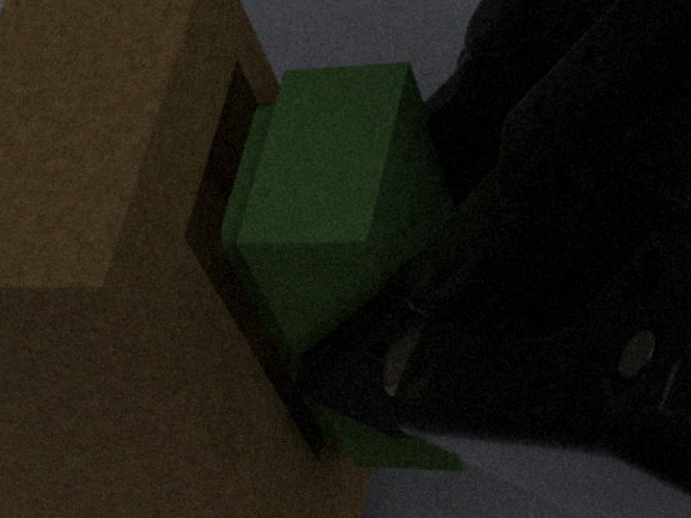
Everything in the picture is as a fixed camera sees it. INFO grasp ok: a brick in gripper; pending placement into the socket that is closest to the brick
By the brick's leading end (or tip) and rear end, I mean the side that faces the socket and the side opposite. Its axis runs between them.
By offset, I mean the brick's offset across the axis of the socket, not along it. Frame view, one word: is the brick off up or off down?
down
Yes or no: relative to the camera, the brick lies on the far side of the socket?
Yes
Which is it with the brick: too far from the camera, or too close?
Too far from the camera, 1.4 mm.
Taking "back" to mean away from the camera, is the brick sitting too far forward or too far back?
too far back
